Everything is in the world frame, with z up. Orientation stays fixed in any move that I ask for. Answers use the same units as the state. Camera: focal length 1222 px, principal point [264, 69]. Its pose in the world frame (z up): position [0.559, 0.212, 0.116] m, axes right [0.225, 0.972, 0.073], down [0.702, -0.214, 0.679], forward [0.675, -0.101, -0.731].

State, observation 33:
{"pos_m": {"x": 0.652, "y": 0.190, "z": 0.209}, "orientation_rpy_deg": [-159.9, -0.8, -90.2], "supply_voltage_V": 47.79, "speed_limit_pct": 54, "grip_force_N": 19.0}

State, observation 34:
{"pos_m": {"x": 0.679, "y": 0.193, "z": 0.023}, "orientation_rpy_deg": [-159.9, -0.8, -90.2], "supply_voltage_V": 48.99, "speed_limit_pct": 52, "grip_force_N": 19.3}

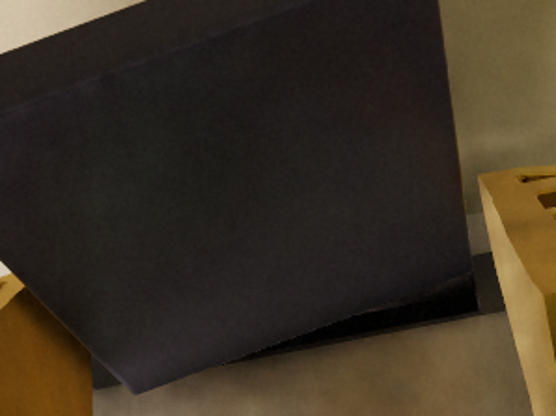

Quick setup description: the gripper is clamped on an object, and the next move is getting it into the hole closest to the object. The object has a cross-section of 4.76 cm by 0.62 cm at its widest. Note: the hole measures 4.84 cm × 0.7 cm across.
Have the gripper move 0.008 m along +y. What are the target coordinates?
{"x": 0.679, "y": 0.201, "z": 0.023}

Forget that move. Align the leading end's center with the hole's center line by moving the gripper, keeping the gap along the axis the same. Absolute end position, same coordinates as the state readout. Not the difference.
{"x": 0.679, "y": 0.193, "z": 0.023}

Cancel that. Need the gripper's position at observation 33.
{"x": 0.652, "y": 0.190, "z": 0.209}
